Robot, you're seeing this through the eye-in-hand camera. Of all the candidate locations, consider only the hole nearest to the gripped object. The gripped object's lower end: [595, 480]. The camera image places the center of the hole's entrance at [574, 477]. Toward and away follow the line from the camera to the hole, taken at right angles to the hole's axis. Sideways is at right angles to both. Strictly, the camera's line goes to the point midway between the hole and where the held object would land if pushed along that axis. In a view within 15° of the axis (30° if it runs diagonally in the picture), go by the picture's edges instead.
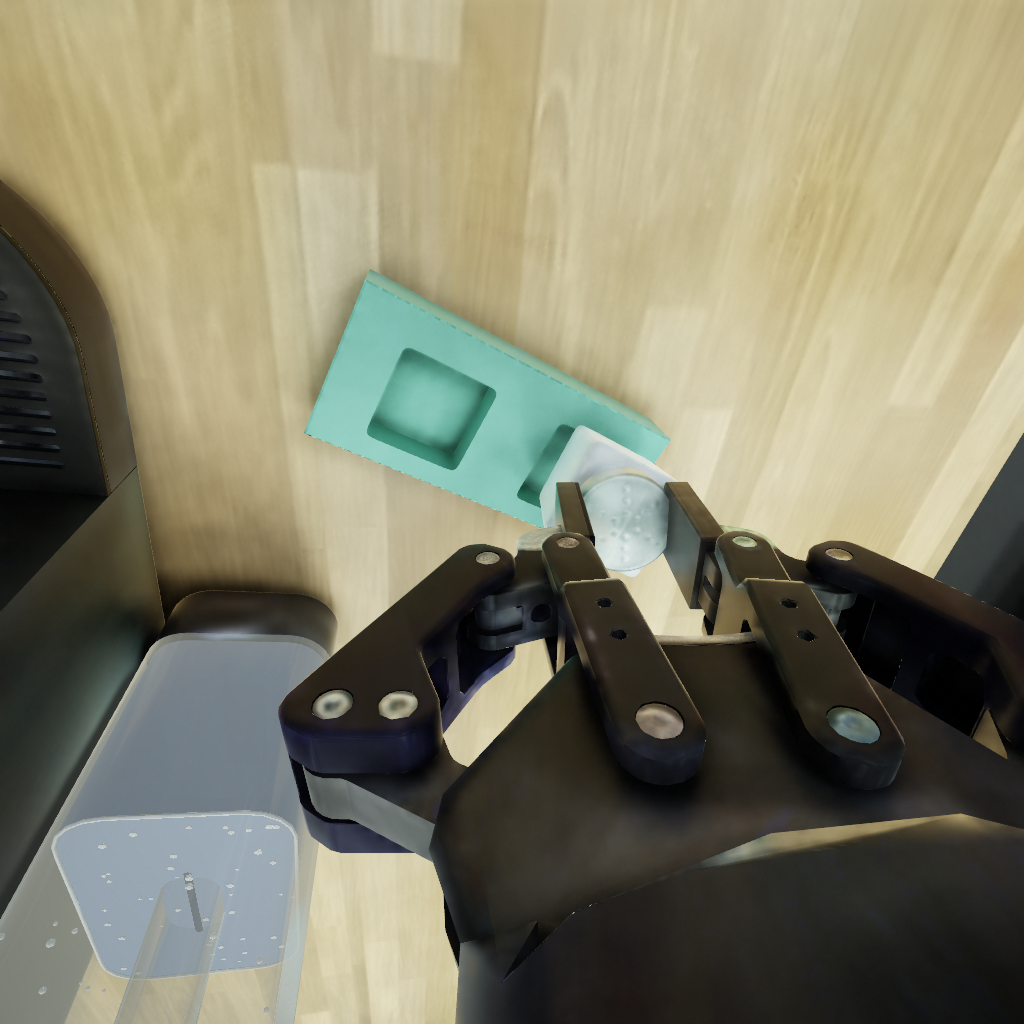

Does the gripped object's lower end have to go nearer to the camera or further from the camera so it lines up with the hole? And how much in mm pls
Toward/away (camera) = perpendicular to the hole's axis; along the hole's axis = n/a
0.4 mm further
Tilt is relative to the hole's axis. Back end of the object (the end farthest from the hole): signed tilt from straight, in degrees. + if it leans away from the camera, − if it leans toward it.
-19°
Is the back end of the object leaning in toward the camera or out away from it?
toward
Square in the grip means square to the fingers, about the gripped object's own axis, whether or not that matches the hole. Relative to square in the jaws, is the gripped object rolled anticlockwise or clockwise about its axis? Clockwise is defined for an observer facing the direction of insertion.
Clockwise
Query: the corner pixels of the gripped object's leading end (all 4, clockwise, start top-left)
[578, 422], [654, 463], [611, 536], [536, 498]
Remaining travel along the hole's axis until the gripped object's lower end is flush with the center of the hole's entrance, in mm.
10.4 mm
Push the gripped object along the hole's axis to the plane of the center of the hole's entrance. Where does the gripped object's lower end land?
[588, 469]
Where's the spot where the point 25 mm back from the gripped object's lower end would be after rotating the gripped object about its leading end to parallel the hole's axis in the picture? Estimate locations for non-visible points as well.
[614, 512]
